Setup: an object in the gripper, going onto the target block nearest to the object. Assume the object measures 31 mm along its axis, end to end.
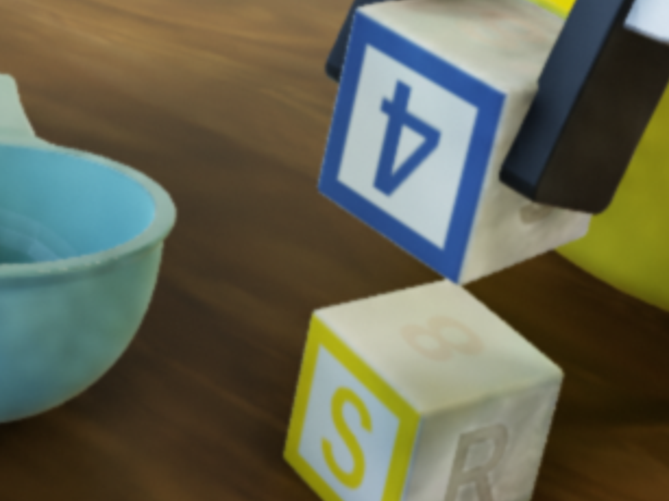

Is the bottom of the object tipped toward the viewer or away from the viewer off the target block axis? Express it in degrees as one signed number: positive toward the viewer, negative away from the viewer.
0.1
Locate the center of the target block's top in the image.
[438, 339]
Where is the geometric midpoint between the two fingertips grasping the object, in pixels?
[457, 145]
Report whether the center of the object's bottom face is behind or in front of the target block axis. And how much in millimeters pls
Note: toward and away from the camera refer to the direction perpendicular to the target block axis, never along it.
6.7 mm in front
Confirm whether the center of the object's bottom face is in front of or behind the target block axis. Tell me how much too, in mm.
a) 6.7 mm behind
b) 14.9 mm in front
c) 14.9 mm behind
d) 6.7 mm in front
d
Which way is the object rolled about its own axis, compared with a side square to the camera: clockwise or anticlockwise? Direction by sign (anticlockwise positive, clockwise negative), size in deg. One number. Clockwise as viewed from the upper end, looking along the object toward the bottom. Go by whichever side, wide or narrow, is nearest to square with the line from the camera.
-35.7
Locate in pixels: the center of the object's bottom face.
[451, 215]
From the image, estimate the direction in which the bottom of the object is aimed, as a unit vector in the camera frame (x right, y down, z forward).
[-0.18, 0.91, 0.36]
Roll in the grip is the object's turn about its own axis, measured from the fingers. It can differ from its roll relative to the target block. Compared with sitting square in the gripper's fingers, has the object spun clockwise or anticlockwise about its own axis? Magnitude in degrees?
1.0 degrees anticlockwise
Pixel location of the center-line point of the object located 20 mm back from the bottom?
[479, 96]
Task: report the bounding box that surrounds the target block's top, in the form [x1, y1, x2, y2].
[309, 274, 568, 414]
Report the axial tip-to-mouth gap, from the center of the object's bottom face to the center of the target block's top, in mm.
25.6
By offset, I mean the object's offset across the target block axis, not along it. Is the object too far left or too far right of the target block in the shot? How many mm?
Left, 2.2 mm
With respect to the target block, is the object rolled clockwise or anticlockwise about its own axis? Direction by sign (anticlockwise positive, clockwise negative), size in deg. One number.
9.1
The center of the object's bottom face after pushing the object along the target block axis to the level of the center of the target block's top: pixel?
[419, 358]
